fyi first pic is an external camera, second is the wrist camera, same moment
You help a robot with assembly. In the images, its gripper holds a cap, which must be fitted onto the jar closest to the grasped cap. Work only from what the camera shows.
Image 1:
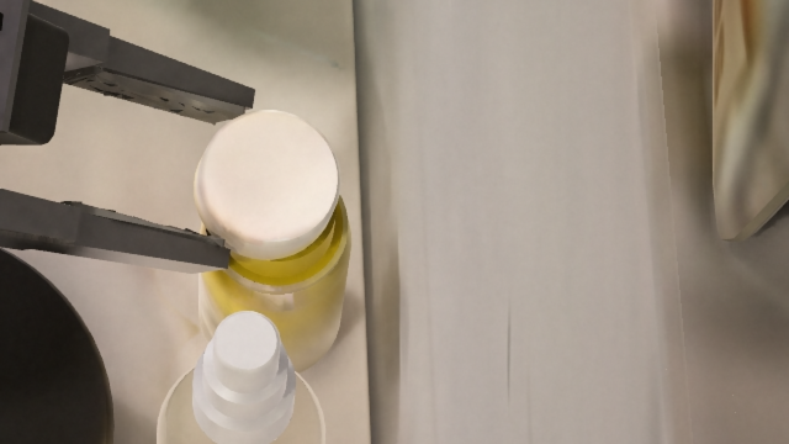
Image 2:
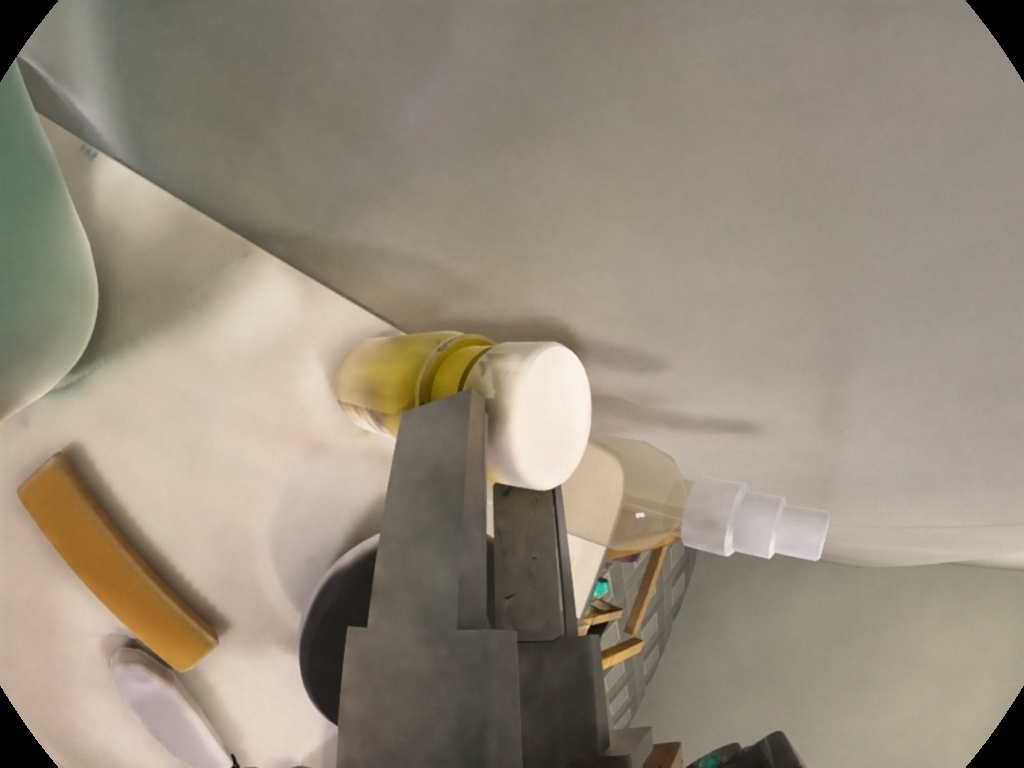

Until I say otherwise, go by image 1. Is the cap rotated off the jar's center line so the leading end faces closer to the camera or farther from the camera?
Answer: Farther
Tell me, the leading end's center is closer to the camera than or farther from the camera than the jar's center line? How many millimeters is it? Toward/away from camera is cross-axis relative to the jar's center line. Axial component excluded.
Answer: Farther, 1 mm
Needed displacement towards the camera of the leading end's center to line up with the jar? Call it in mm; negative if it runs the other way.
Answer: 1
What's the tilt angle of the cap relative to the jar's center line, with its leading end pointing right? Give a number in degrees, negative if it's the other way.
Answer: -6
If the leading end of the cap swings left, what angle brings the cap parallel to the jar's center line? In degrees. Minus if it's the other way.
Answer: -6
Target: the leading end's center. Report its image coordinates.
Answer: (263, 191)
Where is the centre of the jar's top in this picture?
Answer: (278, 206)
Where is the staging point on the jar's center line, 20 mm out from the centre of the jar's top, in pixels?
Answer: (281, 173)
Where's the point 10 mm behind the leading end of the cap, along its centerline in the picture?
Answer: (269, 181)
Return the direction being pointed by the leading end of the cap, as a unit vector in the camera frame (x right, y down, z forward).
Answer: [-0.16, 0.23, 0.96]
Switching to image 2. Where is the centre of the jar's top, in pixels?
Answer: (500, 399)
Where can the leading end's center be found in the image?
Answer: (506, 412)
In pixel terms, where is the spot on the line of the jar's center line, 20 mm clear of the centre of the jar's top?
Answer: (565, 407)
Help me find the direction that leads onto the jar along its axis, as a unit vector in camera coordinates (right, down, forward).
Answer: [-0.68, -0.05, 0.73]
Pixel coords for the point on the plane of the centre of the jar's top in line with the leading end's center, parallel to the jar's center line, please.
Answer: (491, 410)
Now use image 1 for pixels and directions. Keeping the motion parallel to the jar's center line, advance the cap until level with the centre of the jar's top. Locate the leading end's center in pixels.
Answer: (263, 200)
